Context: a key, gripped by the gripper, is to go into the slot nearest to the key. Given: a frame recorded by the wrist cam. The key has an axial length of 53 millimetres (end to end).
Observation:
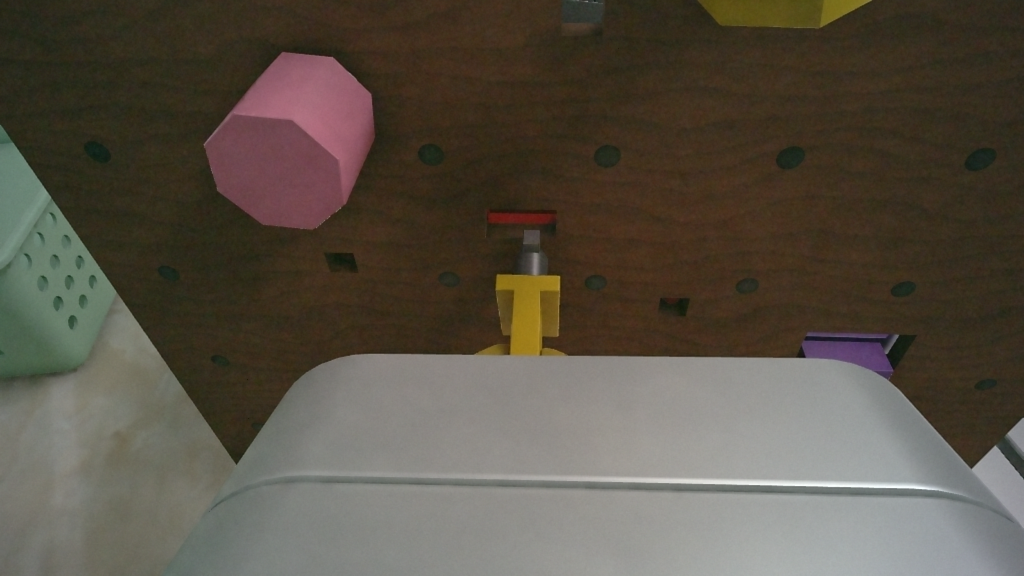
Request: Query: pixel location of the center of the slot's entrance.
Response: (520, 223)
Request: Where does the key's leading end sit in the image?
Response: (532, 247)
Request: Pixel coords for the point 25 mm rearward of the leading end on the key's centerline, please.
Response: (527, 339)
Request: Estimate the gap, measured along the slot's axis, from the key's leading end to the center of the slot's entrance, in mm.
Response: 4 mm
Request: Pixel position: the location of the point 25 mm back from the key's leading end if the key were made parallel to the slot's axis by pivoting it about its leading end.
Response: (527, 322)
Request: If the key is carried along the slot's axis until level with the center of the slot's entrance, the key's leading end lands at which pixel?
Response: (532, 236)
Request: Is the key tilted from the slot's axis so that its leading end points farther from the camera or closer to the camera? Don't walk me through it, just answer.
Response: closer
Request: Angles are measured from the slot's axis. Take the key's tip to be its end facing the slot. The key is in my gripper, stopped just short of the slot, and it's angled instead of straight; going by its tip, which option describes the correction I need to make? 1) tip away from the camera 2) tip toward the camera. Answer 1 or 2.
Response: 1
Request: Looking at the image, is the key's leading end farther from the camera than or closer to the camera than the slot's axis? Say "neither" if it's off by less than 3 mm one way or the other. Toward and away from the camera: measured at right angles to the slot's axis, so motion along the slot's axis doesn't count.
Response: farther
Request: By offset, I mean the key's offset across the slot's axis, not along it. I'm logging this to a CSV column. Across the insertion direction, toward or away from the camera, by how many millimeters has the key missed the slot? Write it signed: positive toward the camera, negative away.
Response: -4
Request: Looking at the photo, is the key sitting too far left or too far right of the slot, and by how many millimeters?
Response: Too far right, 3 mm
